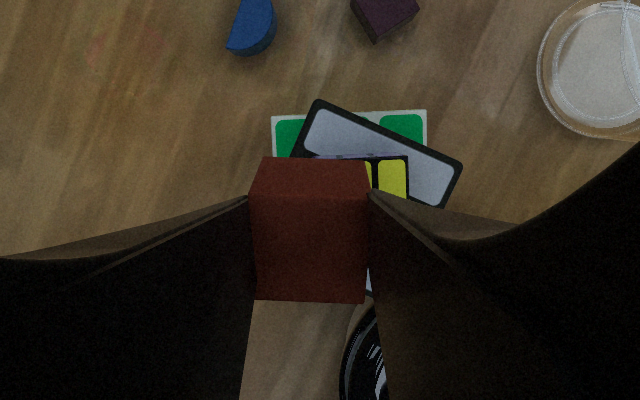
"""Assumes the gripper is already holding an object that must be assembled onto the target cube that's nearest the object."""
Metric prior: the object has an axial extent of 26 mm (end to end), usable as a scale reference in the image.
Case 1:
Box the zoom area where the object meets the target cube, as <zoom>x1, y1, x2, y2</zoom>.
<zoom>150, 40, 510, 400</zoom>
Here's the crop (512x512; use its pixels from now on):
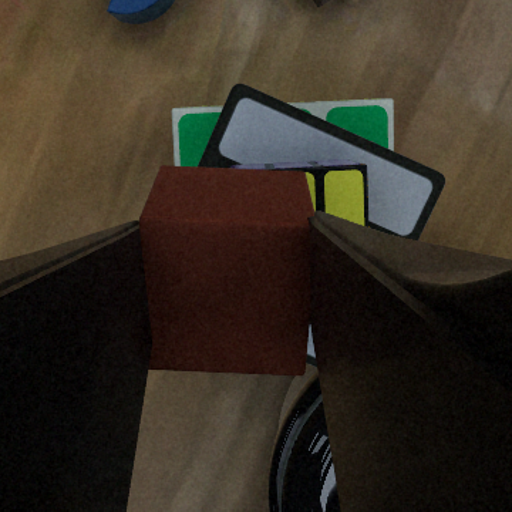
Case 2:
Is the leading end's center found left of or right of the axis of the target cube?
left
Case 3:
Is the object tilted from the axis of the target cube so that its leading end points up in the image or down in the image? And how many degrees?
14° up
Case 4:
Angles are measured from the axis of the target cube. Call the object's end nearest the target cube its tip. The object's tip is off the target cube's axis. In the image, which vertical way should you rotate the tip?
Down
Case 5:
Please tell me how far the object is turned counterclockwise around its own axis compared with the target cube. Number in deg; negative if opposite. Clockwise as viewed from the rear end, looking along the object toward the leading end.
-6
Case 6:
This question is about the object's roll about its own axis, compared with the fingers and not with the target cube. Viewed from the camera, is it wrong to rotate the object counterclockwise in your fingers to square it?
No
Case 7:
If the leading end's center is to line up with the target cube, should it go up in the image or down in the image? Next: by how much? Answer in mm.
3 mm down
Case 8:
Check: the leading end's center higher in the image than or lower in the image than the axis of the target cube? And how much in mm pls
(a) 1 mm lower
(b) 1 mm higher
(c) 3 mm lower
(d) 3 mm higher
d
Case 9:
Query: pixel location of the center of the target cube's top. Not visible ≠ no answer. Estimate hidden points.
(297, 239)
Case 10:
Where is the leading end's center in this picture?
(230, 234)
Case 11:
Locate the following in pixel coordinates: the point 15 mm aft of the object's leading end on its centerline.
(227, 270)
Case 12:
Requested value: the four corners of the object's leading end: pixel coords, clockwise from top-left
(159, 164), (306, 170), (295, 300), (159, 294)
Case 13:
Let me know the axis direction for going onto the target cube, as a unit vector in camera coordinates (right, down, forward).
[0.02, -0.13, 0.99]
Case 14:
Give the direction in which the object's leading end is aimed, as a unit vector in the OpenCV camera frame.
[0.01, -0.37, 0.93]
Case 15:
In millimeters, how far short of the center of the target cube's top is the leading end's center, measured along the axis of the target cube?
Can't tell exactly from nearly end-on: about 10 to 25 mm. A side view would settle it.
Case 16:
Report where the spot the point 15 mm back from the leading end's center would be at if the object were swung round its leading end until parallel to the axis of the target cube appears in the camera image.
(226, 248)
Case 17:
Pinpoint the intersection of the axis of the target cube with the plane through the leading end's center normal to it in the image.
(301, 250)
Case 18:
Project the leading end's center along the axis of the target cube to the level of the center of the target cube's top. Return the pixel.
(232, 226)
